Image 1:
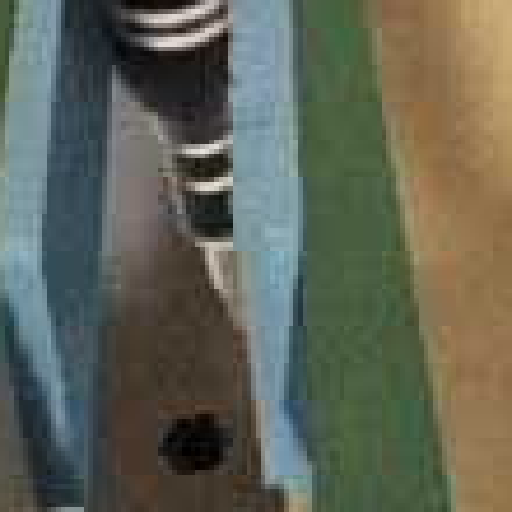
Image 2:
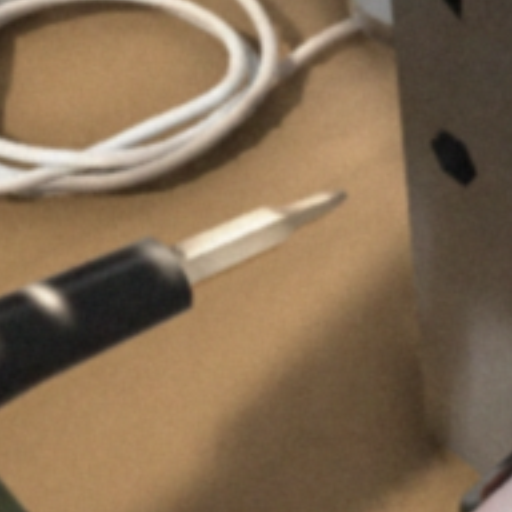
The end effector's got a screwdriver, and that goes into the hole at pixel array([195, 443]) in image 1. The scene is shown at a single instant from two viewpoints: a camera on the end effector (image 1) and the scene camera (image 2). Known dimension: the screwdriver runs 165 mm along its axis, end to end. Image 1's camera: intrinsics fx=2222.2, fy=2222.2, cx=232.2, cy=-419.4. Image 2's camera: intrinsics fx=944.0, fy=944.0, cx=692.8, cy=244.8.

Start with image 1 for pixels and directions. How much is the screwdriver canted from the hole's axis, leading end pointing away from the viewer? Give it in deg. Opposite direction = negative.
11

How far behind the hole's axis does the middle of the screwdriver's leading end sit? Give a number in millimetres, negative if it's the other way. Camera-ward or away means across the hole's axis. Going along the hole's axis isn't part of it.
3.1
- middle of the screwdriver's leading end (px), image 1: [248, 332]
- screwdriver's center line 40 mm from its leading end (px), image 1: [188, 56]
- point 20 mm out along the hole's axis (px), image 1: [159, 285]
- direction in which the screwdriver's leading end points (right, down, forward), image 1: [0.12, 0.75, 0.65]
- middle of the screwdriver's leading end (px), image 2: [344, 194]
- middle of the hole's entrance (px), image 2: [453, 157]
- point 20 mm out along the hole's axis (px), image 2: [284, 270]
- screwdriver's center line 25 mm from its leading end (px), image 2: [88, 310]
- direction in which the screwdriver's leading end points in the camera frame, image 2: [0.54, -0.41, 0.73]
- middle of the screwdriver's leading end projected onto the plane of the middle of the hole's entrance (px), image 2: [410, 152]
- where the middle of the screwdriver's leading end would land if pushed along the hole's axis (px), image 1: [261, 398]
